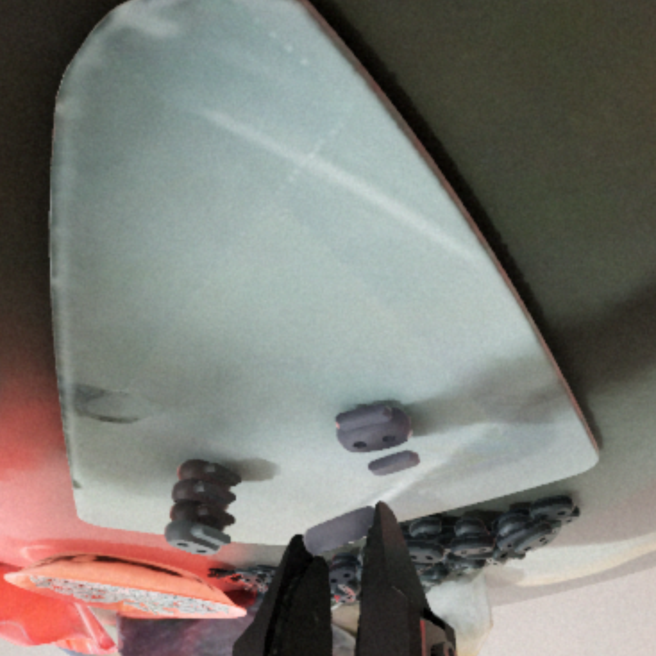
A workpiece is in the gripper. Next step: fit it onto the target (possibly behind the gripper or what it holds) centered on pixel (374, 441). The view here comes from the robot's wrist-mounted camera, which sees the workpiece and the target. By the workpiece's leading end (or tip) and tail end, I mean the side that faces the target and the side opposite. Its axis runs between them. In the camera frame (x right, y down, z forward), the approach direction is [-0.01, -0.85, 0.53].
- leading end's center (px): (338,518)
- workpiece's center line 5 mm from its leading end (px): (344,535)
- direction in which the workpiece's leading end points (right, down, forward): [-0.35, -0.89, 0.29]
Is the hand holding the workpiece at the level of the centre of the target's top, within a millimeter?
no
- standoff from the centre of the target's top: 23 mm
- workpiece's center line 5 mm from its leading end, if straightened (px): (338,536)
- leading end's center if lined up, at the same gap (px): (378,518)
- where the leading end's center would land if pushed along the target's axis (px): (337,440)
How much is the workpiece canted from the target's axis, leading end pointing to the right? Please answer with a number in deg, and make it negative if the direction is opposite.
-19
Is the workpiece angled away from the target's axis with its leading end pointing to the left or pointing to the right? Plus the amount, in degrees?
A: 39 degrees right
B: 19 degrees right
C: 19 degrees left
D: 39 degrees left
C
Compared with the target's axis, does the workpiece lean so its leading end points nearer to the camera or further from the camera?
nearer
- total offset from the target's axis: 11 mm
